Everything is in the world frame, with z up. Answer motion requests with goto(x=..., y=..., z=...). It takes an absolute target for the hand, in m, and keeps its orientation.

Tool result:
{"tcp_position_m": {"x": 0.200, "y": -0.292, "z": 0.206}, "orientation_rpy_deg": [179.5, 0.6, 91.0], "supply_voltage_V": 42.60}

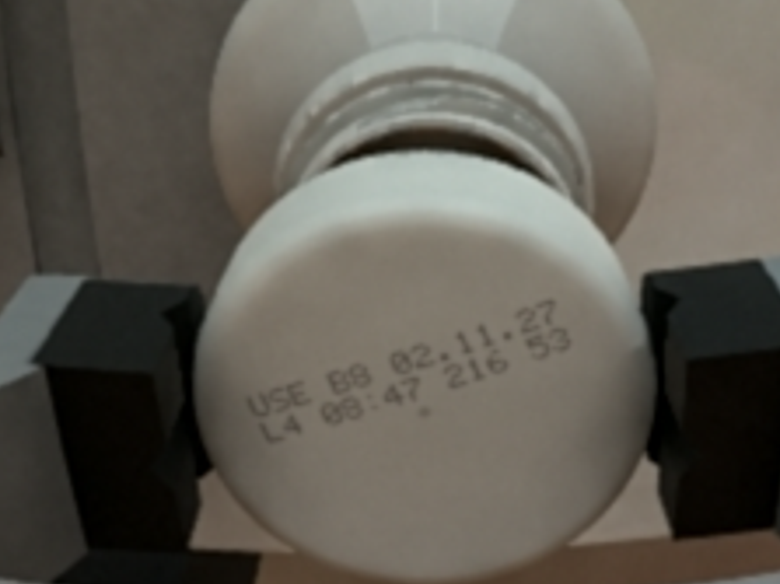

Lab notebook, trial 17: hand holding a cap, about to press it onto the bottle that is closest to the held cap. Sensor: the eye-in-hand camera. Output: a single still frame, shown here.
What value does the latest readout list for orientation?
[179.5, 0.6, 91.0]
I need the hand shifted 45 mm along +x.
goto(x=0.245, y=-0.292, z=0.206)
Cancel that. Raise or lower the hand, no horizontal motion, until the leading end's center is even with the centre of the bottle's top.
goto(x=0.200, y=-0.292, z=0.183)
